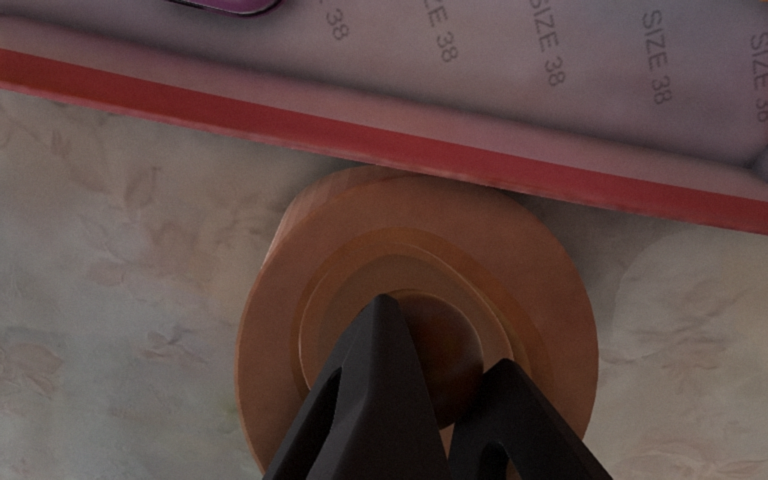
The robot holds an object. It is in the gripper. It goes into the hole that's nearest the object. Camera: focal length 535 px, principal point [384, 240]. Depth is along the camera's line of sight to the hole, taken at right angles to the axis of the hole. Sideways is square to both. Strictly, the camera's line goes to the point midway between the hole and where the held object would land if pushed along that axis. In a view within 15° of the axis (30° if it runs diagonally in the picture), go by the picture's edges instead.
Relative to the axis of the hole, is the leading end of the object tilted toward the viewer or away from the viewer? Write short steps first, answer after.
If it were straight, the object would be seen about 18° from end-on
It's seen about 25° from end-on
Its rear end leans 25 - 18 = 7° away from the viewer, so its leading end points toward the viewer
=> Toward
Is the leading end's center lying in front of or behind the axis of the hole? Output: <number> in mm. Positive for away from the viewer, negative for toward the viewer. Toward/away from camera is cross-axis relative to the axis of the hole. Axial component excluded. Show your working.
Leading end at [414, 354], hole at [431, 361]
Gap along the axis ≈ 7.6 mm
Pushed straight in, it lands at [405, 349]
Its miss has a component of 28.6 px toward the viewer
Scale that way ≈ 4.41 px/mm
Offset = 28.6 / 4.41 = 6.5 mm
=> -6.5
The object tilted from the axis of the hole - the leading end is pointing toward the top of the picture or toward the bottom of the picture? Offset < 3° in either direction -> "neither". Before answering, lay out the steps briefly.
Leading end at [414, 354]
10 mm back along its center line: [434, 365]
If it were straight, that would be at [429, 362]
The difference has a component of 1.1 px toward the bottom of the picture
At about 5.48 px/mm, that's 1.1 / 5.48 = 0.2 mm
Its rear end leans asin(0.2 / 10) = 1° that way, so its leading end points toward the top of the picture
=> neither
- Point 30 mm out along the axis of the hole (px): [486, 389]
